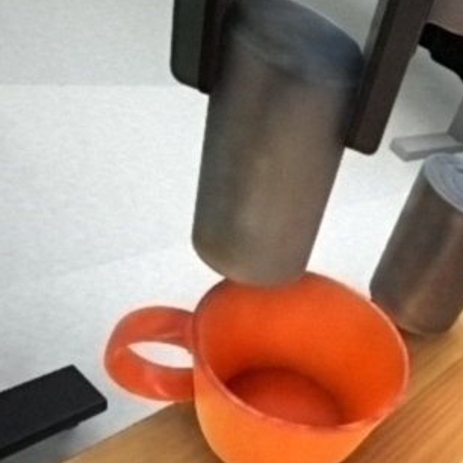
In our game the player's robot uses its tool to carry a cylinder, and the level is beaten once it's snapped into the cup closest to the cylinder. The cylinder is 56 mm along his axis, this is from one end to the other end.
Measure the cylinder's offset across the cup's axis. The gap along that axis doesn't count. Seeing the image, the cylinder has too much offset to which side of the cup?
The left
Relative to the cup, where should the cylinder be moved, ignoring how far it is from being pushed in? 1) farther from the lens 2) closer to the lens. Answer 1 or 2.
2
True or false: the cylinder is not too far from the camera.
False
